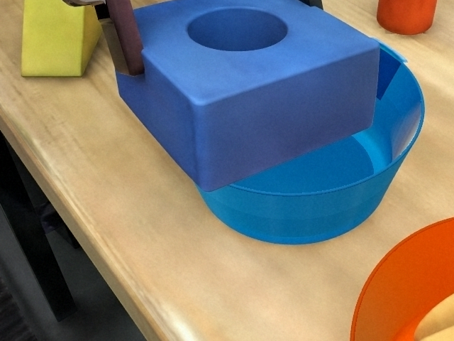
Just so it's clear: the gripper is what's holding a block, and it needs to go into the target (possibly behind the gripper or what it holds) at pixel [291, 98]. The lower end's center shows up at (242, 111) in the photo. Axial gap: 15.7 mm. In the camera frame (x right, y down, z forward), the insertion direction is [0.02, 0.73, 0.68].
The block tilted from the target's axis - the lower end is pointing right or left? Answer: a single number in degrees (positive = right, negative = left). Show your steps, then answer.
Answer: Lower end at (242, 111)
30 mm back along its center line: (240, 45)
If it were straight, that would be at (238, 51)
The difference has a component of 1.8 px right
At about 2.64 px/mm, that's 1.8 / 2.64 = 0.7 mm
Its back end leans asin(0.7 / 30) = 1° that way, so its lower end points left
Answer: -1

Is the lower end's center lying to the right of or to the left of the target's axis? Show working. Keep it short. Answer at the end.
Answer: Lower end at (242, 111), target at (291, 98)
Gap along the axis ≈ 15.7 mm
Pushed straight in, it lands at (244, 139)
Its miss has a component of 48.9 px left
Scale that way ≈ 2.25 px/mm
Offset = 48.9 / 2.25 = 21.7 mm
Answer: left

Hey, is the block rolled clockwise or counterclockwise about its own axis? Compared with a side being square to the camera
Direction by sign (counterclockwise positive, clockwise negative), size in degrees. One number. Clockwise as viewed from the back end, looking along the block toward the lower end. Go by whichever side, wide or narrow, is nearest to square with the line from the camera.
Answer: 30

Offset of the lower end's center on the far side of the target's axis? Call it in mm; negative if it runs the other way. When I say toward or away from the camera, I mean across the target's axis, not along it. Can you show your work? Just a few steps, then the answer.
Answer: Lower end at (242, 111), target at (291, 98)
Gap along the axis ≈ 15.7 mm
Pushed straight in, it lands at (244, 139)
Its miss has a component of 39.8 px to the near side
Scale that way ≈ 1.49 px/mm
Offset = 39.8 / 1.49 = 26.7 mm
Answer: -26.7

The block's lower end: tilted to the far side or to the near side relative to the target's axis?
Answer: near side

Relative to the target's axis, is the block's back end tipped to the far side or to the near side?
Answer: far side
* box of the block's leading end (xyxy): [117, 51, 375, 198]
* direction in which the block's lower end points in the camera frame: [0.00, 0.81, 0.58]
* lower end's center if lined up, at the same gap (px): (292, 71)
